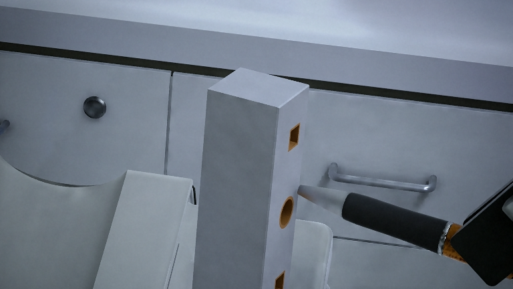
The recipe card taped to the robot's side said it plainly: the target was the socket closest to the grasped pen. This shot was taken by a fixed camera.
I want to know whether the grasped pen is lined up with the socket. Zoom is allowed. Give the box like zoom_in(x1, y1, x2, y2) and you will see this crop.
zoom_in(270, 120, 410, 260)
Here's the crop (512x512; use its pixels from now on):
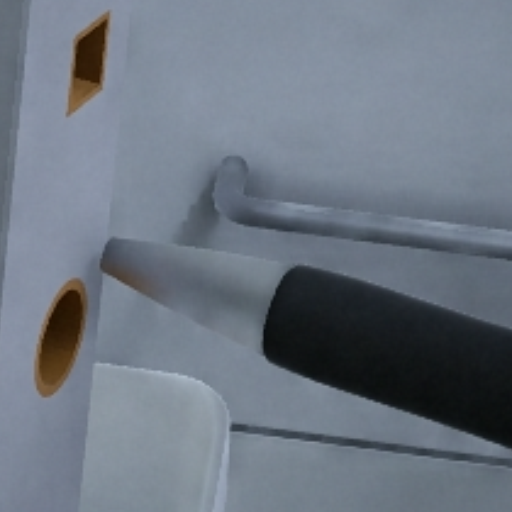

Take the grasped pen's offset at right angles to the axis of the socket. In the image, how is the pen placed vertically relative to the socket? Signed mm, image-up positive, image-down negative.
+9.0 mm

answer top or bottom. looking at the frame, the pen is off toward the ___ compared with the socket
top

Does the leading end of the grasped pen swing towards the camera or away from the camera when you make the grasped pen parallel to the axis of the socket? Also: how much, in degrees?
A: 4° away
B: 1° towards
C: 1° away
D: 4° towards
A

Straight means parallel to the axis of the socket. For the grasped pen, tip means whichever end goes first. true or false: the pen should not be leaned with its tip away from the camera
false

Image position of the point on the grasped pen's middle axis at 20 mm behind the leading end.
(298, 317)

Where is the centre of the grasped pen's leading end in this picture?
(107, 253)

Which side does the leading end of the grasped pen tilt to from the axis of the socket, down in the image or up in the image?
up

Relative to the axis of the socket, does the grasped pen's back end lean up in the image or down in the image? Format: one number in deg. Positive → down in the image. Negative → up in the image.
+3

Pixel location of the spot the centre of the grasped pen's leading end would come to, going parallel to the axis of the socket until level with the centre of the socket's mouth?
(93, 250)

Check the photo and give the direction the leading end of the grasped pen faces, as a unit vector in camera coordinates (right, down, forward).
[-0.90, -0.30, 0.31]

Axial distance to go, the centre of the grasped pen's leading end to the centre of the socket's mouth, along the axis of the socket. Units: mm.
1.4 mm

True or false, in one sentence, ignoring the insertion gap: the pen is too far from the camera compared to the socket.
True, it is too far from the camera.

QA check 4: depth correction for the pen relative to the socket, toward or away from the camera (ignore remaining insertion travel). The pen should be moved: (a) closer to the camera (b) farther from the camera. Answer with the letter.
a

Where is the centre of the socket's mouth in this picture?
(60, 337)

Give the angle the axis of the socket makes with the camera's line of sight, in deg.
70
